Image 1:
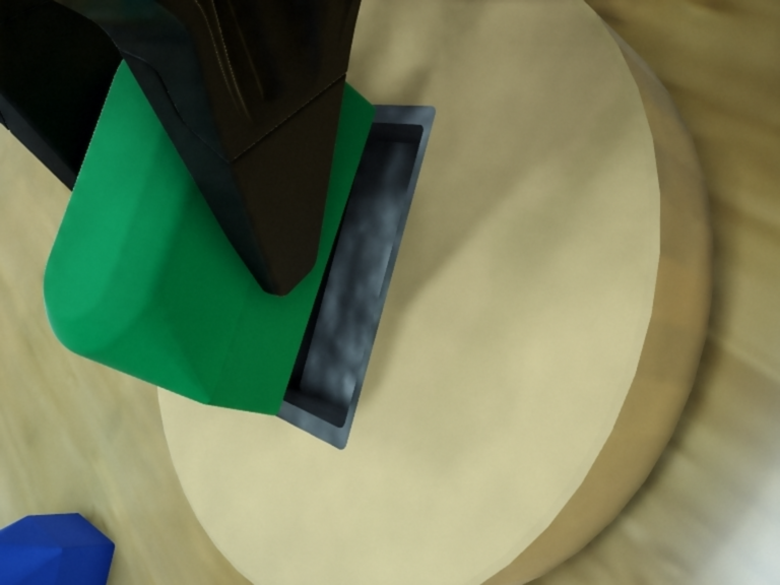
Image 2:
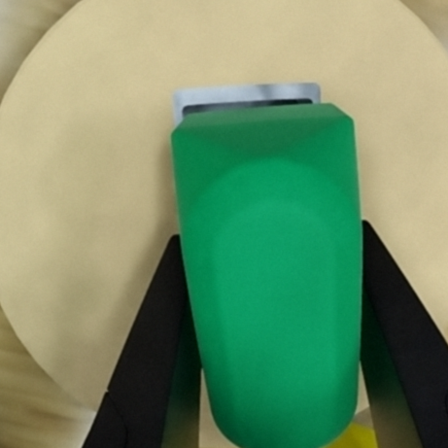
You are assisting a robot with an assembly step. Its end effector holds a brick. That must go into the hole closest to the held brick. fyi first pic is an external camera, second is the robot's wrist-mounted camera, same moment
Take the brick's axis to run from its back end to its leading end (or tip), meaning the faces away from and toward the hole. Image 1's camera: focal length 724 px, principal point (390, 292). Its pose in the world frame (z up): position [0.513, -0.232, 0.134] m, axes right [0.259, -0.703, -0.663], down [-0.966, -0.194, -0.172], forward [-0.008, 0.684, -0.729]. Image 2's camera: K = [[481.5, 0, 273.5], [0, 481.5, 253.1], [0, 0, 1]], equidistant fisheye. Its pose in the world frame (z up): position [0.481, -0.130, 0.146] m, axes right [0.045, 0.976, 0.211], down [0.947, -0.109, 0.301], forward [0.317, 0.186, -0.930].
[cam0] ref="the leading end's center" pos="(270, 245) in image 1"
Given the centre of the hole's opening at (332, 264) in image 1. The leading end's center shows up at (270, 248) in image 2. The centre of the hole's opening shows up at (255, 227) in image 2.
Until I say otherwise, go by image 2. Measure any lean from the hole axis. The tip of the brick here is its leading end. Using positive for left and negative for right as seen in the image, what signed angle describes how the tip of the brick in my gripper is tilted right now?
-9°
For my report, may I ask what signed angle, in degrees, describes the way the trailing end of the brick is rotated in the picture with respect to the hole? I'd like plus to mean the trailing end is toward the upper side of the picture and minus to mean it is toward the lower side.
-7°
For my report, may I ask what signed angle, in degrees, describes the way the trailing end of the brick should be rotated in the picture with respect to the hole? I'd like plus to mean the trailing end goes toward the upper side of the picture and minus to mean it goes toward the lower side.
+7°
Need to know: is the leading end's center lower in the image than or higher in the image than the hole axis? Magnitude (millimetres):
0 mm
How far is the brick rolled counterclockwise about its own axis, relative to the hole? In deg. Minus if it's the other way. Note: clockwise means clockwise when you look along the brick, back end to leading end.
2
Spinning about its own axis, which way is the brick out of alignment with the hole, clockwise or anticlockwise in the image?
It's out anticlockwise.
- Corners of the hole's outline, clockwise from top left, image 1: (322, 119), (424, 124), (343, 429), (251, 384)
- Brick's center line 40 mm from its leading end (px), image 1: (111, 171)
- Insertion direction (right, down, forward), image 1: [0.66, 0.17, 0.73]
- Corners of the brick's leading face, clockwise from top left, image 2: (183, 114), (335, 102), (339, 354), (218, 364)
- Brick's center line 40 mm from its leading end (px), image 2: (281, 354)
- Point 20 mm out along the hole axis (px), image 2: (271, 250)
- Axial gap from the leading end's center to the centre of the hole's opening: 18 mm
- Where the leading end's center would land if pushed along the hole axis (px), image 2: (257, 228)
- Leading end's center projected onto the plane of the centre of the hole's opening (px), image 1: (331, 262)
